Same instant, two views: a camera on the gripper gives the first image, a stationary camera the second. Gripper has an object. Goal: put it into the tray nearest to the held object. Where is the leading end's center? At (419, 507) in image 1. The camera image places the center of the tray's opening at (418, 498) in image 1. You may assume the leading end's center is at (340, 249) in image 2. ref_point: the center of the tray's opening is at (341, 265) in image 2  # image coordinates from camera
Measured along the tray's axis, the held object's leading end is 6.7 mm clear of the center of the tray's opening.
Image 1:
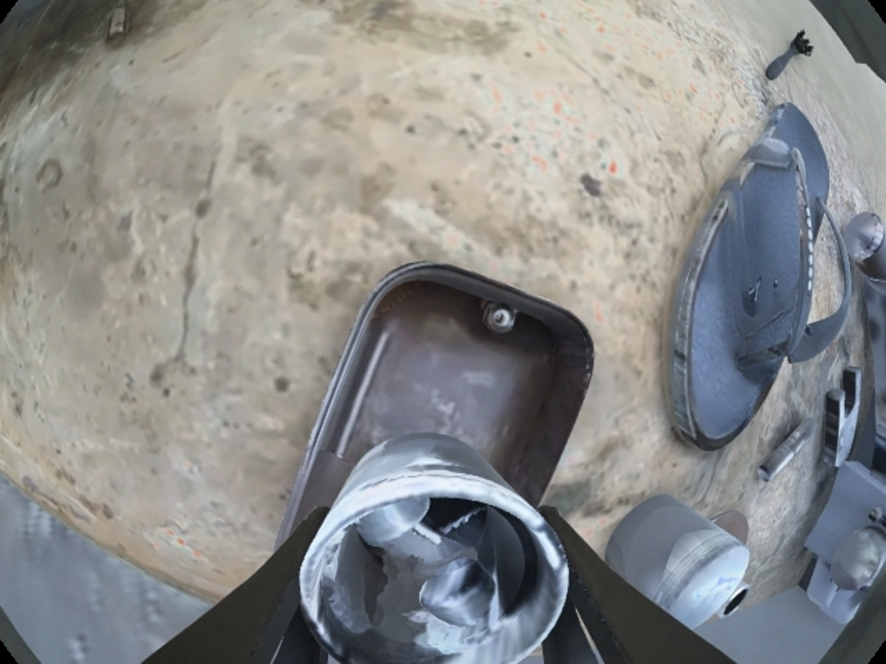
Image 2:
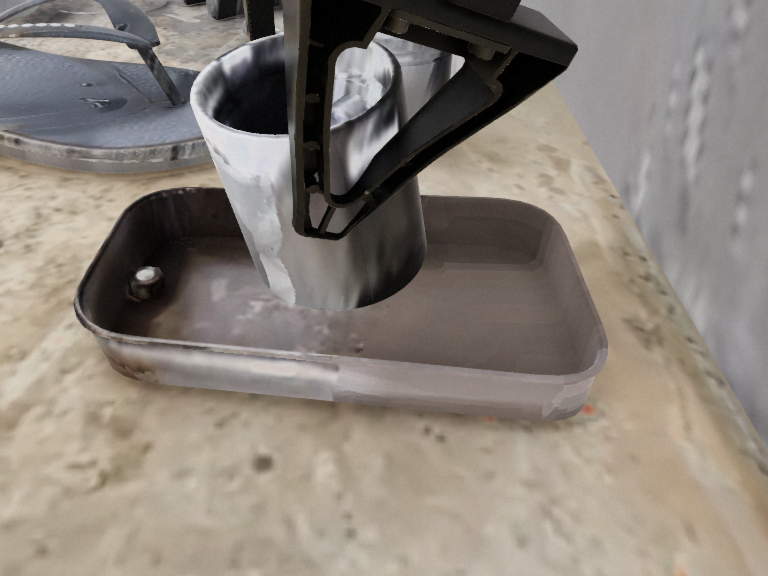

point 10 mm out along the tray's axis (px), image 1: (420, 513)
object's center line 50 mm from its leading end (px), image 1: (411, 585)
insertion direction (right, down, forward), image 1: [-0.13, -0.10, 0.99]
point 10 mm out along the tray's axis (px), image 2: (341, 241)
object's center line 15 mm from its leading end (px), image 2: (333, 216)
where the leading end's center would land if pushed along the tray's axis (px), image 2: (340, 265)
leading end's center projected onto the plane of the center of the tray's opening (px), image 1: (418, 498)
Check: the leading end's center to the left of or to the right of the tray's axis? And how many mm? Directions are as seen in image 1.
0 mm
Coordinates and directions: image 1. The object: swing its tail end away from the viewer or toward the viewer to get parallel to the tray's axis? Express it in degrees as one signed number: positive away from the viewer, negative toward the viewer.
11
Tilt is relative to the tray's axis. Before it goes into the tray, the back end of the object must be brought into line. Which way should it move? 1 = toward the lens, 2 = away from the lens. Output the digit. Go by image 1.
2
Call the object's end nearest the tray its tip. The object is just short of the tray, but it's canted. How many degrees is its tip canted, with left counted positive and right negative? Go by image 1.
-5°
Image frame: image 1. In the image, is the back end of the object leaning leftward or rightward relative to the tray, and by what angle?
Leftward, 5°
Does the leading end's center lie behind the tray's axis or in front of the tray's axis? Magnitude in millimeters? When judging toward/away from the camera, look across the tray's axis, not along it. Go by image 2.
0 mm
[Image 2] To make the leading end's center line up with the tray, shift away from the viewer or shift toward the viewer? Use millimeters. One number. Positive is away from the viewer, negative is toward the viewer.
0
